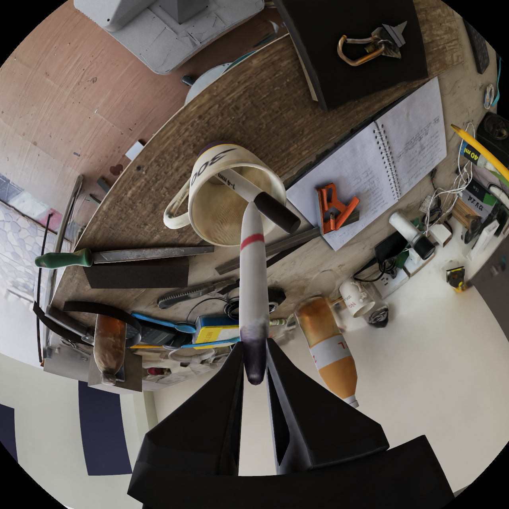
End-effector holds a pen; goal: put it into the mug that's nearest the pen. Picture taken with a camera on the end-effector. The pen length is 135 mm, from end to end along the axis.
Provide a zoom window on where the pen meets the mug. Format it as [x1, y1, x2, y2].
[140, 80, 330, 270]
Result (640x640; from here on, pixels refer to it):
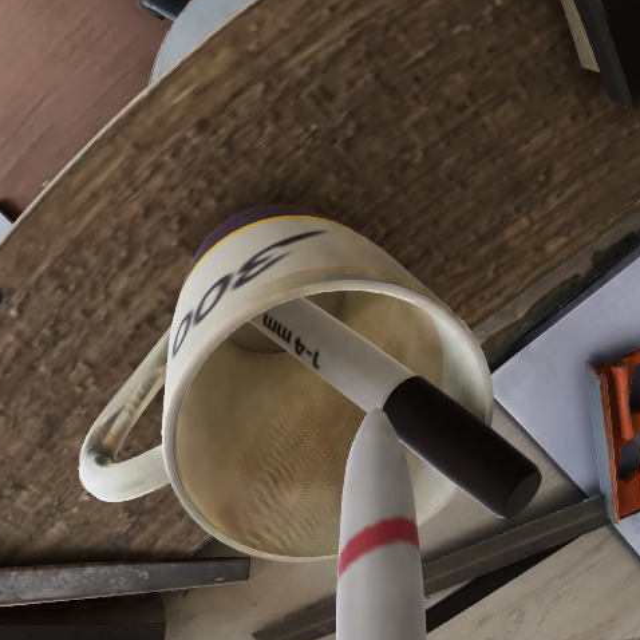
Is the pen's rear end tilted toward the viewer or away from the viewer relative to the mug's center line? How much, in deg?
away, 0.9 degrees
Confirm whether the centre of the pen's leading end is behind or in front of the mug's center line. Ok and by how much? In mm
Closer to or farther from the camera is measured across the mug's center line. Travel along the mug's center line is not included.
in front, 3 mm
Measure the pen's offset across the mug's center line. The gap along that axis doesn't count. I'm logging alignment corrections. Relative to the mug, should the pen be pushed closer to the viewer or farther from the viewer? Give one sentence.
It should be pushed farther from the viewer.
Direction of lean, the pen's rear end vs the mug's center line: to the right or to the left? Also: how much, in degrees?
left, 16.6 degrees
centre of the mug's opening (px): (333, 436)
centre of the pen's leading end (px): (376, 409)
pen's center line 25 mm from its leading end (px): (377, 481)
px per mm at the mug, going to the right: 4.0
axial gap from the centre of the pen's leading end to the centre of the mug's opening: 1 mm
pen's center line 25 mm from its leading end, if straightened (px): (407, 469)
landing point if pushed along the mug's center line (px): (374, 406)
